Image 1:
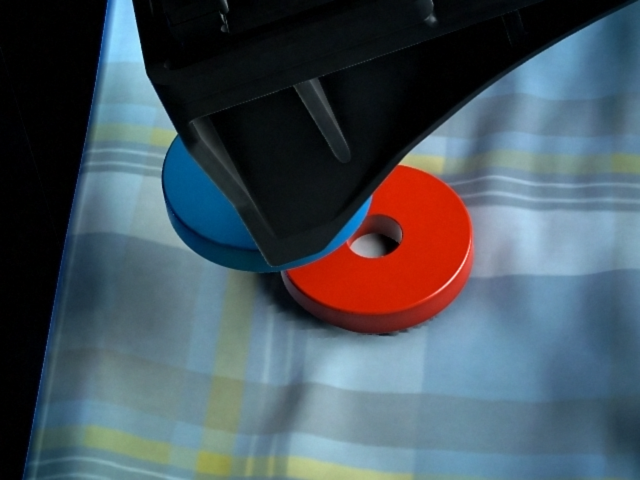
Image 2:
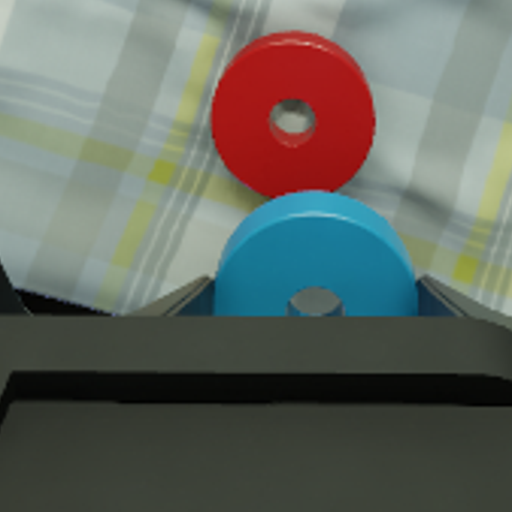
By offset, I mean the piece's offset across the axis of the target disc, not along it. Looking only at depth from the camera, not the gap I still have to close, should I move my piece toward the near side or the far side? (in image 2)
Toward the near side.
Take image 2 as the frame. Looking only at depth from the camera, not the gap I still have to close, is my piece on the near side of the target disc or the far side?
It's on the far side.
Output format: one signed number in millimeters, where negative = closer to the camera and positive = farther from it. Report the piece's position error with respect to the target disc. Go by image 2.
22
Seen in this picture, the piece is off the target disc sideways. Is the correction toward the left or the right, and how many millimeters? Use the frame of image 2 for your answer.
Toward the left, 7 mm
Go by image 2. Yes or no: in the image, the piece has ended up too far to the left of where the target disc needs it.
No
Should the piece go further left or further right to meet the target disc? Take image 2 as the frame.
left
